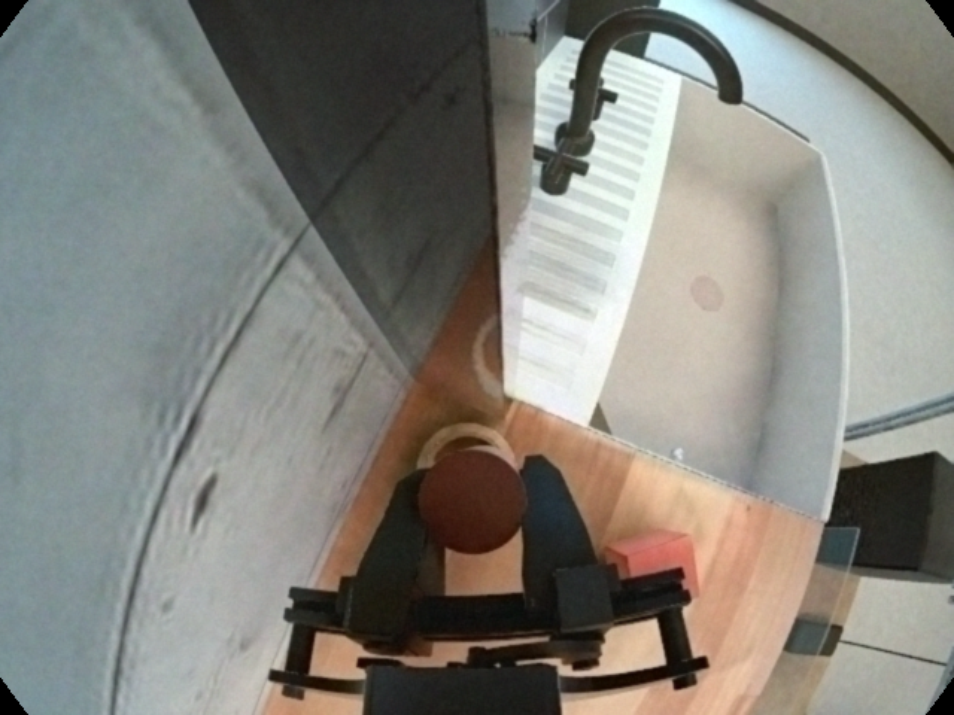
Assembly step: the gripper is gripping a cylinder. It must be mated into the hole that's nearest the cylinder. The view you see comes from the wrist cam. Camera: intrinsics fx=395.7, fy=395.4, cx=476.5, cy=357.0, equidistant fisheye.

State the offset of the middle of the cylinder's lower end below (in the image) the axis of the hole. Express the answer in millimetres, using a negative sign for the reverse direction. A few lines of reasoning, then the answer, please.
Leading end at (483, 481), hole at (466, 472)
Gap along the axis ≈ 9.6 mm
Pushed straight in, it lands at (483, 481)
Its miss has a component of 8.9 px down in the image
Scale that way ≈ 2.48 px/mm
Offset = 8.9 / 2.48 = 3.6 mm
=> 3.6
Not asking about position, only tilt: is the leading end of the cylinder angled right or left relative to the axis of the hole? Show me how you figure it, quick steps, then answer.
Leading end at (483, 481)
50 mm back along its center line: (472, 502)
If it were straight, that would be at (482, 480)
The difference has a component of 10.9 px left
At about 4.03 px/mm, that's 10.9 / 4.03 = 2.7 mm
Its tail end leans asin(2.7 / 50) = 3° that way, so its leading end points right
=> right
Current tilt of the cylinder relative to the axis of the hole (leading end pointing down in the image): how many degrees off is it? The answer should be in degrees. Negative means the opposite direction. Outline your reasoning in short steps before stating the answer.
Leading end at (483, 481)
50 mm back along its center line: (472, 502)
If it were straight, that would be at (482, 480)
The difference has a component of 22.1 px down in the image
At about 3.95 px/mm, that's 22.1 / 3.95 = 5.6 mm
Its tail end leans asin(5.6 / 50) = 6° that way, so its leading end points up in the image
=> -6
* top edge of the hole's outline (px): (466, 431)
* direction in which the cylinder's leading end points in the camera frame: [0.07, 0.20, 0.98]
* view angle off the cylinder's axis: 7 deg
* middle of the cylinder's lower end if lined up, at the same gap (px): (465, 471)
